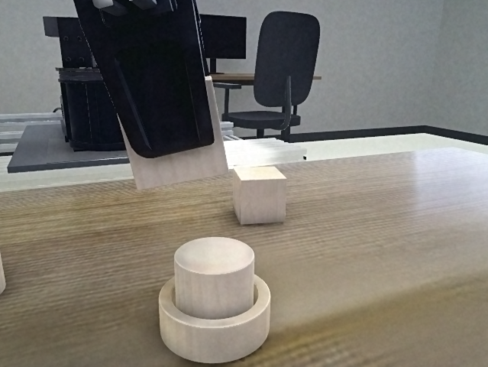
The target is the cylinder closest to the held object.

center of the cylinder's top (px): (214, 252)
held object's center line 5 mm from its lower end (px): (182, 156)
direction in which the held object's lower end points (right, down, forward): [0.16, 0.94, 0.31]
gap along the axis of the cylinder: 30.3 mm
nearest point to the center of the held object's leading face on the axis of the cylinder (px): (214, 172)
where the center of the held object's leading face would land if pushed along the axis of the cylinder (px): (188, 248)
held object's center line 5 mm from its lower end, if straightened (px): (185, 156)
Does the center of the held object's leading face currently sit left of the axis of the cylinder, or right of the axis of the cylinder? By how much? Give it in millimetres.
left, 9.7 mm
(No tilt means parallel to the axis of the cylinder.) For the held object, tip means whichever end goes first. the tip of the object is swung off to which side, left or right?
right
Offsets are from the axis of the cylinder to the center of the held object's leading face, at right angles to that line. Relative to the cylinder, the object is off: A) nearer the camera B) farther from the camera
B
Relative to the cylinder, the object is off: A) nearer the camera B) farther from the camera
B
